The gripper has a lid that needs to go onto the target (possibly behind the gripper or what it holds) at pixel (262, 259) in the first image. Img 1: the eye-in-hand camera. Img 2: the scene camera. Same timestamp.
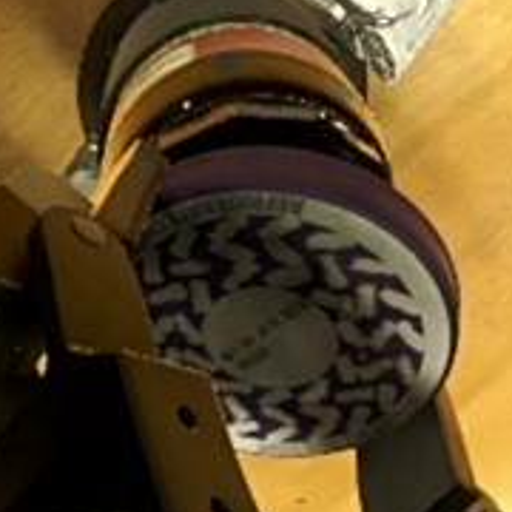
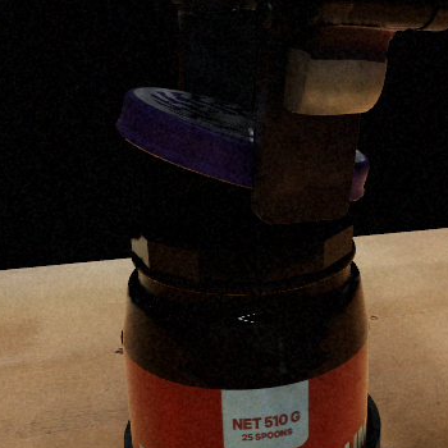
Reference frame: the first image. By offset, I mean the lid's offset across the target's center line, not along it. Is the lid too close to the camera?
No.
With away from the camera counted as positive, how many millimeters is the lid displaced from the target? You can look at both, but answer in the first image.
2 mm
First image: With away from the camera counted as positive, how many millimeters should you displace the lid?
-2 mm
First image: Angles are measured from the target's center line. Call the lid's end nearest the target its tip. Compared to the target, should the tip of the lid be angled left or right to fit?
Left.
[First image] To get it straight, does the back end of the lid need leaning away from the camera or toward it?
Toward the camera
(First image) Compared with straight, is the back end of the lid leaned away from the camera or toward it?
Away from the camera
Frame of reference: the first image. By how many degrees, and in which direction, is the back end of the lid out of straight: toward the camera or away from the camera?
8°, away from the camera
